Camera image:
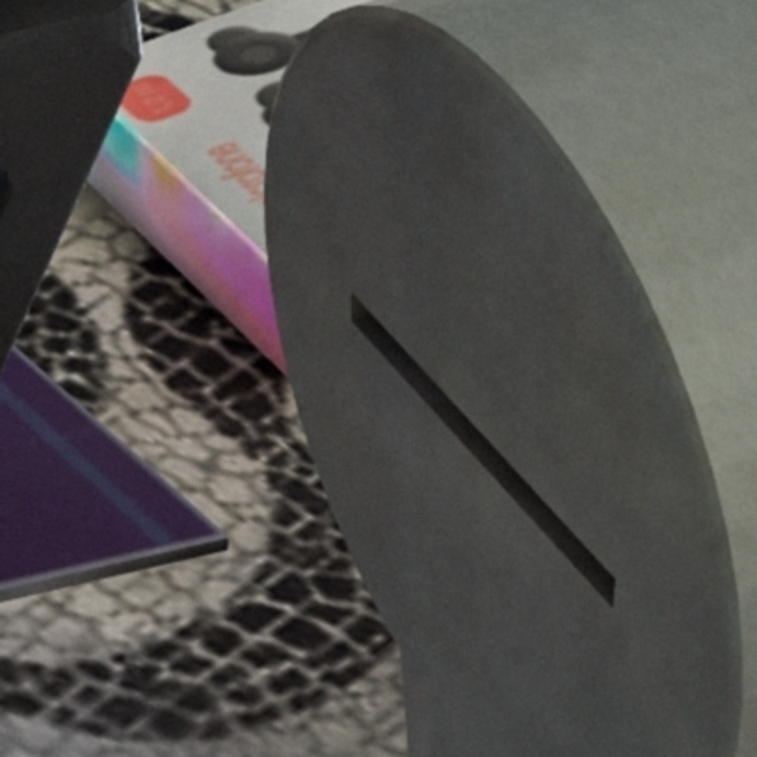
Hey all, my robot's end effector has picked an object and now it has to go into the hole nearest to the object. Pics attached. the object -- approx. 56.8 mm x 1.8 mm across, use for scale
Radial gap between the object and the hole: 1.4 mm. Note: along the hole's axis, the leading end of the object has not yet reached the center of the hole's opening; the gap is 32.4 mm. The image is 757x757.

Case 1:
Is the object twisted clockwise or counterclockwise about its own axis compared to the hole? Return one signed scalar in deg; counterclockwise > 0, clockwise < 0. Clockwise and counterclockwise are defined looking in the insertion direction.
10
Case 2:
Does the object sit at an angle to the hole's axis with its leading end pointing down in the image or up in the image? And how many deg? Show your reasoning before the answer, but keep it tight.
Leading end at [113, 441]
10 mm back along its center line: [40, 456]
If it were straight, that would be at [39, 468]
The difference has a component of 11.2 px up in the image
At about 8.25 px/mm, that's 11.2 / 8.25 = 1.4 mm
Its rear end leans asin(1.4 / 10) = 8° that way, so its leading end points down in the image
=> 8° down
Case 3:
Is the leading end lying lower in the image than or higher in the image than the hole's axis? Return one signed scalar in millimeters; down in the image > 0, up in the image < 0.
-15.6
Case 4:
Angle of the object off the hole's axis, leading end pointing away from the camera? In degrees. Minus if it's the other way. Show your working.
Leading end at [113, 441]
10 mm back along its center line: [40, 456]
If it were straight, that would be at [39, 468]
The difference has a component of 3.5 px toward the camera
At about 2.35 px/mm, that's 3.5 / 2.35 = 1.5 mm
Its rear end leans asin(1.5 / 10) = 9° that way, so its leading end points away from the camera
=> 9
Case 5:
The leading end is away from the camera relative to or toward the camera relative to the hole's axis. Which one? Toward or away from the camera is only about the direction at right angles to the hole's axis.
away
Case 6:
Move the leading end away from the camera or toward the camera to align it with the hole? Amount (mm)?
29.2 mm toward
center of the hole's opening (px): [475, 442]
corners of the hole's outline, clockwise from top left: [351, 291], [615, 579], [613, 608], [351, 320]
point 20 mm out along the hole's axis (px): [329, 499]
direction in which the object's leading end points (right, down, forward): [0.80, -0.16, 0.57]
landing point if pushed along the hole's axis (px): [343, 357]
